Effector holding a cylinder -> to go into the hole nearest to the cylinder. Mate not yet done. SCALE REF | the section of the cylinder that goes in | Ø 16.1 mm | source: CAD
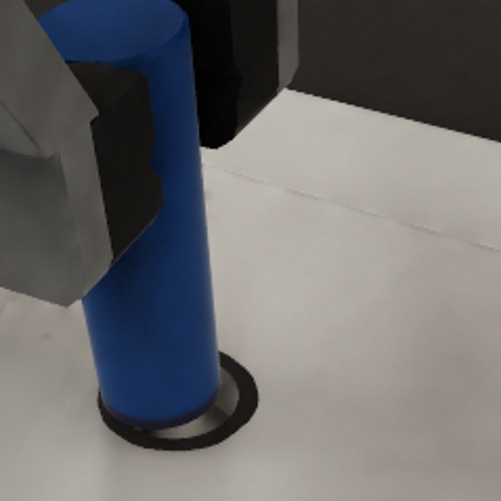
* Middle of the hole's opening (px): (175, 395)
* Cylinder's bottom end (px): (161, 388)
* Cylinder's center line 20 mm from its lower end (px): (145, 268)
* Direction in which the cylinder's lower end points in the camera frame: [0.08, 0.67, 0.73]
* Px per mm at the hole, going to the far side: 4.9
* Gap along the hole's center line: 3.5 mm
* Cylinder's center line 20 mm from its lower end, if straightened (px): (155, 264)
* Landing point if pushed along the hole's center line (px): (162, 407)
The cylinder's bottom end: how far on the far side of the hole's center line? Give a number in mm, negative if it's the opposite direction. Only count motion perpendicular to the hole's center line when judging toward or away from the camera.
-2.4
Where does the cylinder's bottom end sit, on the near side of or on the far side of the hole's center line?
Near side
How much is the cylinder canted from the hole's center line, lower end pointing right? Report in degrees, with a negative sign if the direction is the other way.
4
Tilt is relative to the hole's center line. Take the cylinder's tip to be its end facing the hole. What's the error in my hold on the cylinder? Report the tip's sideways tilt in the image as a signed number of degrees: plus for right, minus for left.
4°
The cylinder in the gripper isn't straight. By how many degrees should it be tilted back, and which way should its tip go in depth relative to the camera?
2°, tip toward the camera
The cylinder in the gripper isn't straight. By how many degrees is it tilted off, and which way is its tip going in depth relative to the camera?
2°, tip away from the camera
